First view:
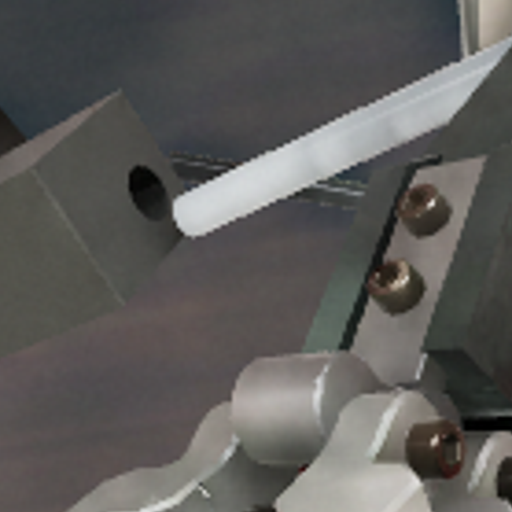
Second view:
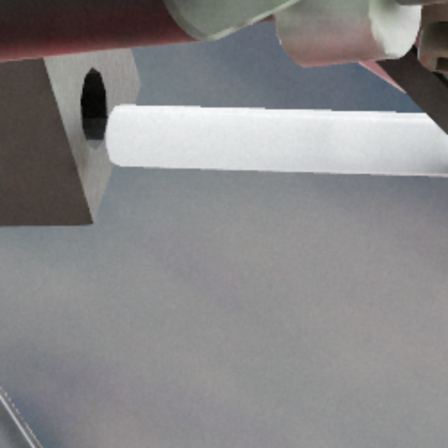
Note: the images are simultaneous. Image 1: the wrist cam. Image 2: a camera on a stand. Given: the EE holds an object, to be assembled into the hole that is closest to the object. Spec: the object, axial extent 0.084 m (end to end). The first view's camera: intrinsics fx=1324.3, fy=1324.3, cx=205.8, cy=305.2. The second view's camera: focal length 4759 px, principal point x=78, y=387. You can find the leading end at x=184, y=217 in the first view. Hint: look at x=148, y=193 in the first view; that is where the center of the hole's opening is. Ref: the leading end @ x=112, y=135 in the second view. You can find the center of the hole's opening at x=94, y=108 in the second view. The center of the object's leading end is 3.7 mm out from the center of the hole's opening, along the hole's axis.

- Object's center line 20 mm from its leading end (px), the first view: x=292, y=167
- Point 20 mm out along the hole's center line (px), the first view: x=250, y=143
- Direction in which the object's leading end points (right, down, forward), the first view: [-0.78, 0.32, 0.54]
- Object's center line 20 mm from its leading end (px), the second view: x=292, y=140
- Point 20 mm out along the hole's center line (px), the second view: x=269, y=104
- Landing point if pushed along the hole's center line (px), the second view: x=80, y=136
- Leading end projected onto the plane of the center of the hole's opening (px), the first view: x=166, y=226
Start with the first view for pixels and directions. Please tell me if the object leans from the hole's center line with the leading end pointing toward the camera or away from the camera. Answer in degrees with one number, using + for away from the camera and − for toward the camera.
-3
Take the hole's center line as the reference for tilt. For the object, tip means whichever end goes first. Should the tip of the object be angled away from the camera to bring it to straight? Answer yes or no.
yes
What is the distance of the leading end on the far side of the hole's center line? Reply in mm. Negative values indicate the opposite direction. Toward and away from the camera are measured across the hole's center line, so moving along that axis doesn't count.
0
